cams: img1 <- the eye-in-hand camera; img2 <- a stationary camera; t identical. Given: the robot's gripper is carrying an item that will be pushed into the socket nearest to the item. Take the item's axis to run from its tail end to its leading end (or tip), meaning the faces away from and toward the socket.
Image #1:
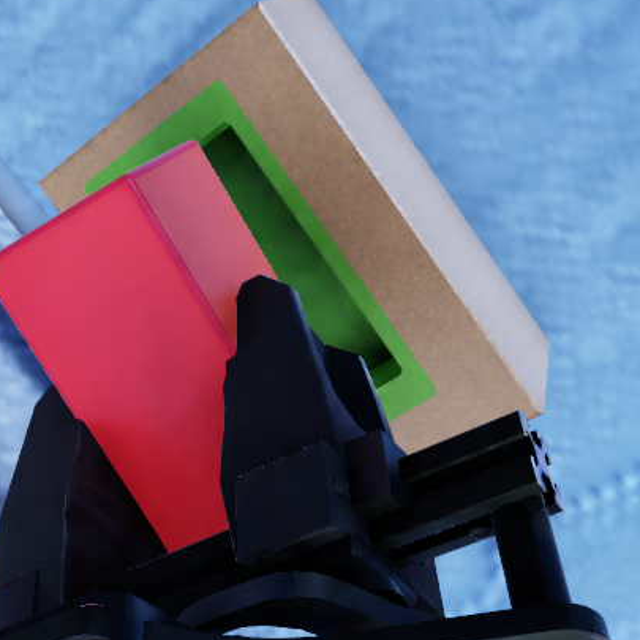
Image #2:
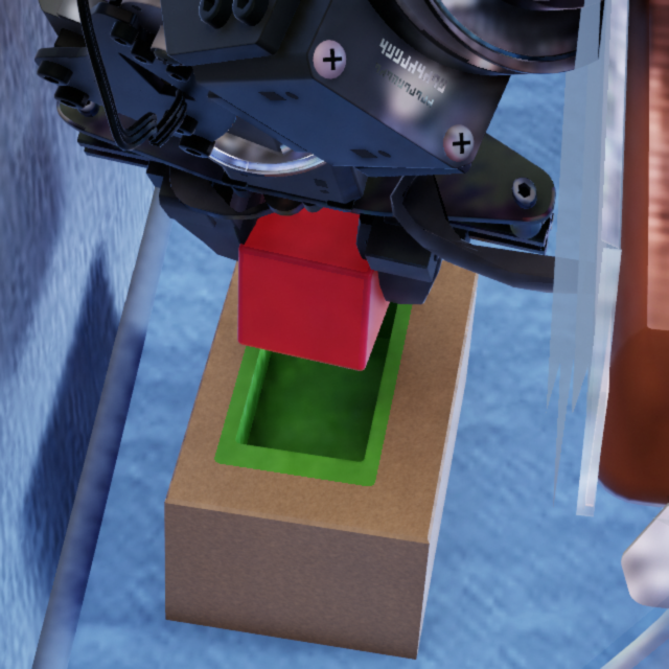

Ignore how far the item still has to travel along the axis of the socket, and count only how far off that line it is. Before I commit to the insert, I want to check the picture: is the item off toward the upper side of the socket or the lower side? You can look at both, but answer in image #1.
It's off toward the upper side in the picture.
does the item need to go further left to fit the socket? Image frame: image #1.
yes
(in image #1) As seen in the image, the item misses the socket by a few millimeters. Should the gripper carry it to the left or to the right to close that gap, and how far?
To the left, 1.3 mm
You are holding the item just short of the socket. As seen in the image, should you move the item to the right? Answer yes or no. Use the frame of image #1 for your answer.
No
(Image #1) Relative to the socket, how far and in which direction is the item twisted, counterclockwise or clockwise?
It's twisted 6° clockwise.
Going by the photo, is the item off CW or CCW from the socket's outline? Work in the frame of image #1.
It's off 6° CW.
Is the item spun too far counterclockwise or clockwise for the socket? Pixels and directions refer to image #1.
Clockwise
